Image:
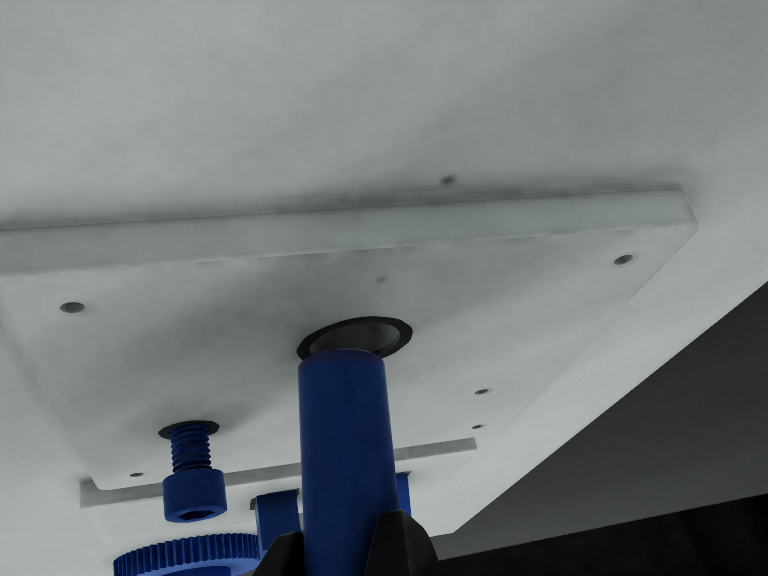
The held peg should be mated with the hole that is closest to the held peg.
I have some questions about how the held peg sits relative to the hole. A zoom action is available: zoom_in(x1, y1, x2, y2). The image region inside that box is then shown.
zoom_in(80, 176, 480, 576)
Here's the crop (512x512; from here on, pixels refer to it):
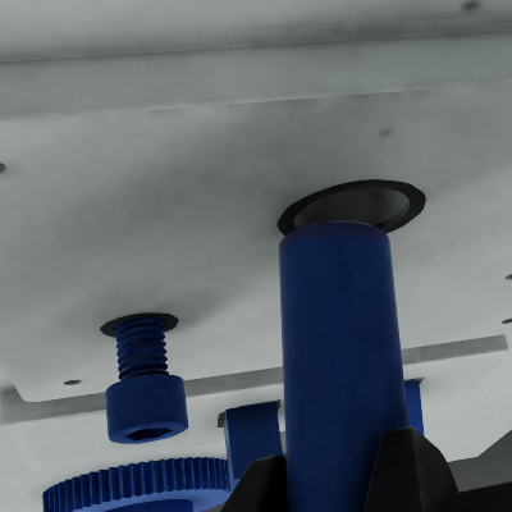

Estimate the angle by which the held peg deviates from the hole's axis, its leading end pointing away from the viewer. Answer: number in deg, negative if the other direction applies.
4

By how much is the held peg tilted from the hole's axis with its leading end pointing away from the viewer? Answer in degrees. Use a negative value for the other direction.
4

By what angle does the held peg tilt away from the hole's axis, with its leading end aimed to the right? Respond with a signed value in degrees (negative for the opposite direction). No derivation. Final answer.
6

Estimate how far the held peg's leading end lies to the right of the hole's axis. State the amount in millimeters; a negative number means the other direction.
-3

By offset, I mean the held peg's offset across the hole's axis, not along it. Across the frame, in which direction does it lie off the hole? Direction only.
left
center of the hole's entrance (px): [352, 214]
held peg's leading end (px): [334, 243]
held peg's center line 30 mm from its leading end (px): [346, 456]
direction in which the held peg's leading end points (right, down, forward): [-0.08, -0.86, 0.51]
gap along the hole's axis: 4 mm
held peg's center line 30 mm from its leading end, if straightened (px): [373, 455]
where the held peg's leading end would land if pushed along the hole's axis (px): [329, 217]
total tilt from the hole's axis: 7 degrees
